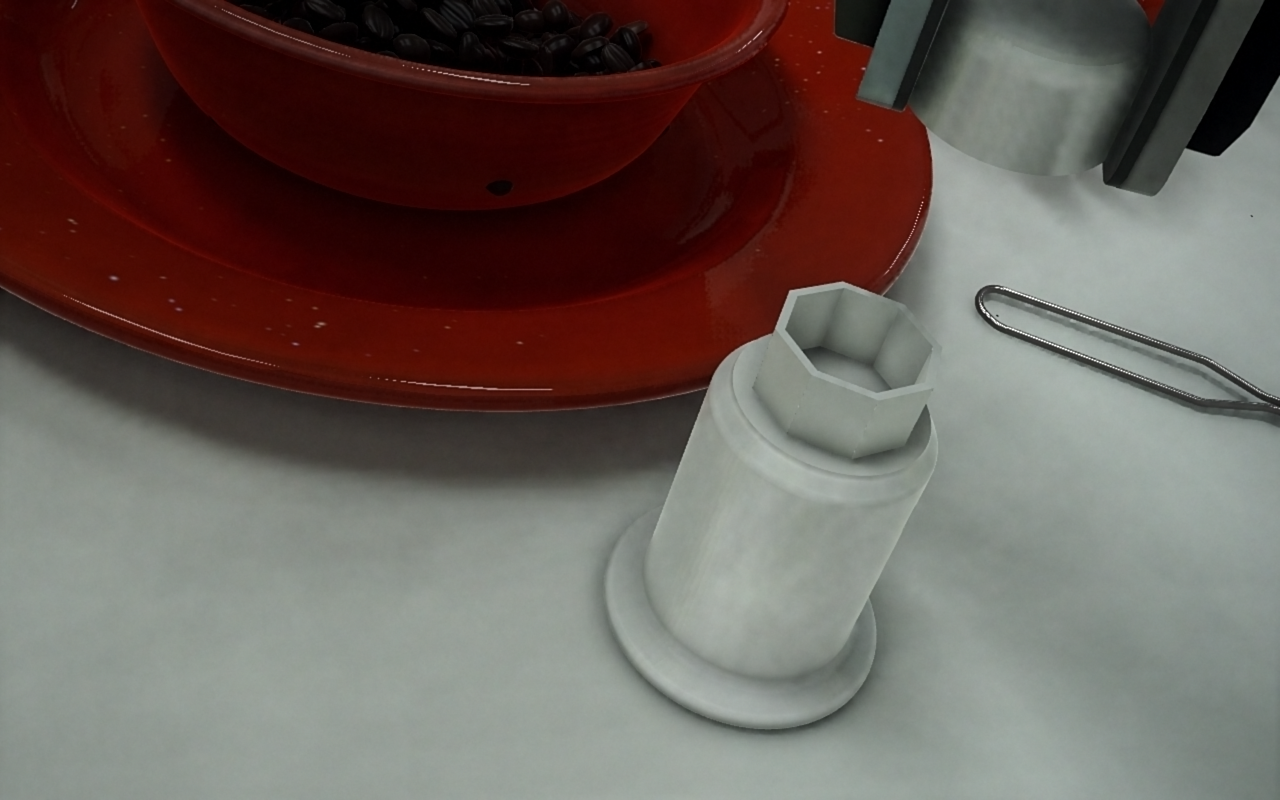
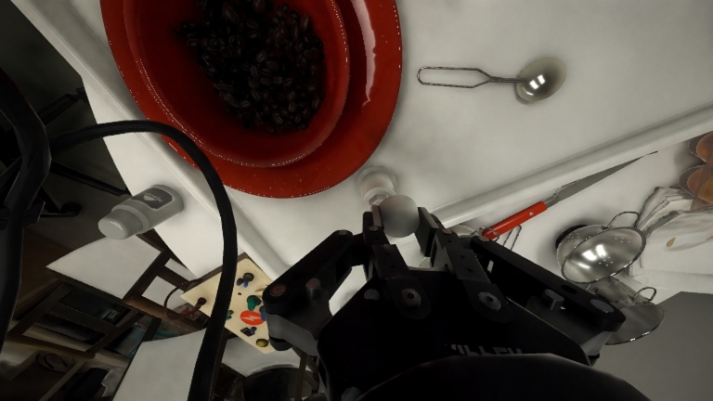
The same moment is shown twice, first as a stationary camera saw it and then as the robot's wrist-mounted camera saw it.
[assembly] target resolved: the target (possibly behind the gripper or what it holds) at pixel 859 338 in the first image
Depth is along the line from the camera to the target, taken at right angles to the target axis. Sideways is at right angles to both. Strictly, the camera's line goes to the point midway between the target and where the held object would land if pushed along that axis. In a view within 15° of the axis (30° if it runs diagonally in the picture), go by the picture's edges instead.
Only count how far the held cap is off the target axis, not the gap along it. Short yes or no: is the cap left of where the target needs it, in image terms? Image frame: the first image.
No
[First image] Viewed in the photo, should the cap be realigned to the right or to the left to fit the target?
Left
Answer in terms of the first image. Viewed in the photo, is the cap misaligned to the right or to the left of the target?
Right
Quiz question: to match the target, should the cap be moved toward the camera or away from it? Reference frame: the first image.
Toward it
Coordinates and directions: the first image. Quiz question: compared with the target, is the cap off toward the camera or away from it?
Away from it
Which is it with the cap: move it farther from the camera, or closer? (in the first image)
Move it closer to the camera, 20 mm.
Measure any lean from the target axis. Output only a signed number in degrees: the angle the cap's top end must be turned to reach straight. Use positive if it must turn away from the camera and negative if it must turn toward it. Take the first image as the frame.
7
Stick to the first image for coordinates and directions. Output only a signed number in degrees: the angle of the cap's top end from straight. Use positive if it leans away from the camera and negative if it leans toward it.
-7
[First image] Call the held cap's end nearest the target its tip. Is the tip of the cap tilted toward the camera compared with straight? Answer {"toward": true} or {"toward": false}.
{"toward": false}
